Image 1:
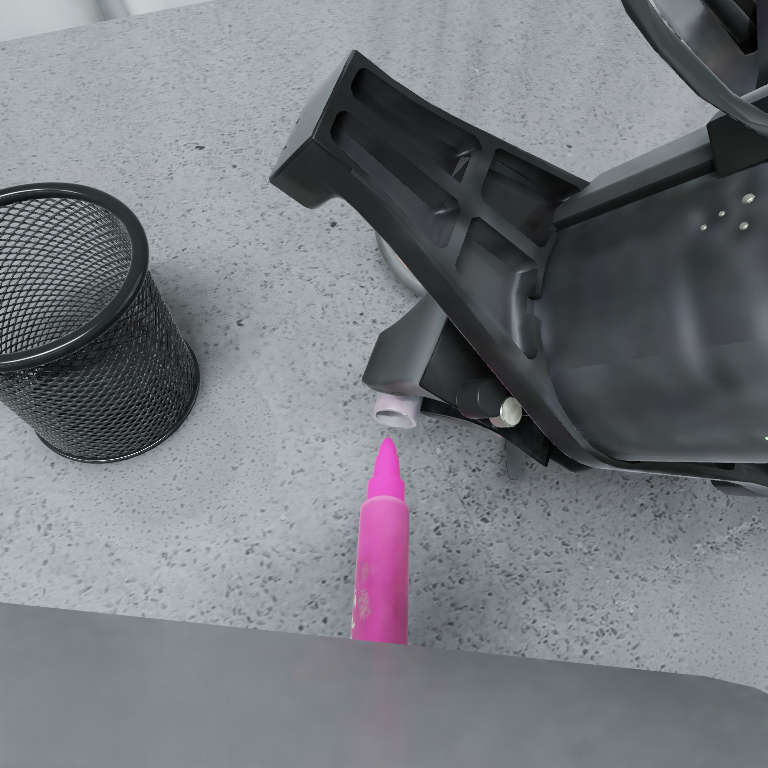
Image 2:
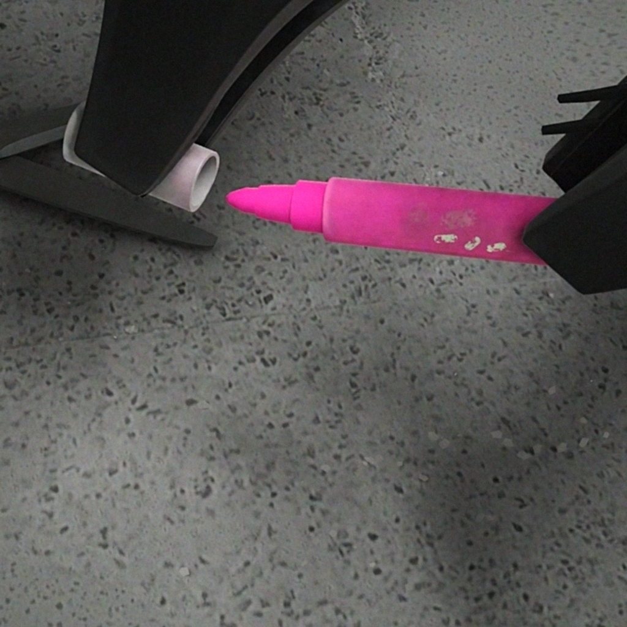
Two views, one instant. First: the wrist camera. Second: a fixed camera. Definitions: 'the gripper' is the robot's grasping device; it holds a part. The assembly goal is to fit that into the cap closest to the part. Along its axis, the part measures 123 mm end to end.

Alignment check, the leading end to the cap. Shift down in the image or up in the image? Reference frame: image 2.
Up

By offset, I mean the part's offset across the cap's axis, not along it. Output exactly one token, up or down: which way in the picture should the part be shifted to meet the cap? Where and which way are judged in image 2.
up

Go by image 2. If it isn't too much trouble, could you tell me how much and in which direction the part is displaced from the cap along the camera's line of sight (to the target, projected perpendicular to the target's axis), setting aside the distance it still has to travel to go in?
2 mm away from the camera

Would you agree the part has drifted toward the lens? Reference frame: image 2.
No

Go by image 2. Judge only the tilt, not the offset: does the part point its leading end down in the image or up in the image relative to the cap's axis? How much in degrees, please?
Down, 16 degrees

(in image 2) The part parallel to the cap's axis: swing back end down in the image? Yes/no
Yes

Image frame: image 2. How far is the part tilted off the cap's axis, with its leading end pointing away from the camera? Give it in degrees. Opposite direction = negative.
2

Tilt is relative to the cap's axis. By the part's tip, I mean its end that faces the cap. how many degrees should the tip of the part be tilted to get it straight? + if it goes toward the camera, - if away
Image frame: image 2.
+2°
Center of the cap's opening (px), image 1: [393, 419]
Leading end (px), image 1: [388, 438]
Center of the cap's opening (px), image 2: [204, 180]
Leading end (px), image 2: [226, 198]
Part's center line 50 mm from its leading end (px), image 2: [437, 219]
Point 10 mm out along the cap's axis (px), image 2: [242, 196]
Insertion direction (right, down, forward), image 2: [-0.90, -0.38, 0.21]
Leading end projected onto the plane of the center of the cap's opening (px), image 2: [203, 188]
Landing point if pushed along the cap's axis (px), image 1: [392, 421]
